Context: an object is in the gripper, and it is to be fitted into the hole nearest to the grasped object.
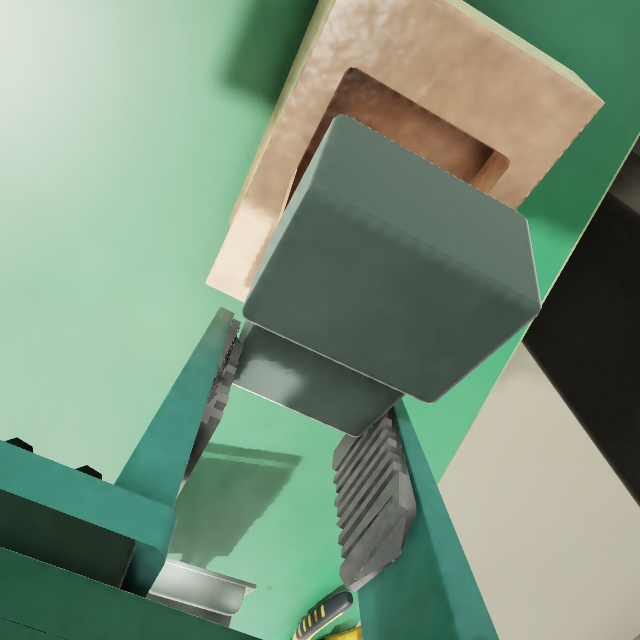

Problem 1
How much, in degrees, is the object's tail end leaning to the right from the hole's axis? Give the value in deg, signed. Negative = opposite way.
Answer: -2
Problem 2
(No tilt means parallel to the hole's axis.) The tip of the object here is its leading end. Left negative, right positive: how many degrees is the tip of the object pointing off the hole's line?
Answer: 2°
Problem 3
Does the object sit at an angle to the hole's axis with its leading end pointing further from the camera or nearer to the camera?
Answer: Nearer
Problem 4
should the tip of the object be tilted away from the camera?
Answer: yes
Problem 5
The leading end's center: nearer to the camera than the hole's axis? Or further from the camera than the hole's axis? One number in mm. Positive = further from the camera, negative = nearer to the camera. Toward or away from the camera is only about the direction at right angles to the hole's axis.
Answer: -1
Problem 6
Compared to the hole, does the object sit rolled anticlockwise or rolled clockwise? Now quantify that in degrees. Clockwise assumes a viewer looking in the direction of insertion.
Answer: 0 degrees
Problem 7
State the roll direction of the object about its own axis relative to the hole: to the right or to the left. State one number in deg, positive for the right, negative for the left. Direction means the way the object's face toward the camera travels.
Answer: 0
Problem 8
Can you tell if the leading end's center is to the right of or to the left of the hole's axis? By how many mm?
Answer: Right, 1 mm
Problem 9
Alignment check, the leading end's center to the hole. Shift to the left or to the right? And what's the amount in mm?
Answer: Left, 1 mm
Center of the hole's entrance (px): (369, 215)
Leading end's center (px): (364, 264)
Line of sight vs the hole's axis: 26 degrees
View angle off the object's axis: 38 degrees
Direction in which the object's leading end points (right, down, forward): [0.18, -0.69, 0.71]
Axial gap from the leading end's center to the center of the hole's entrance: 28 mm
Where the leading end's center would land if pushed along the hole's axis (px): (371, 214)
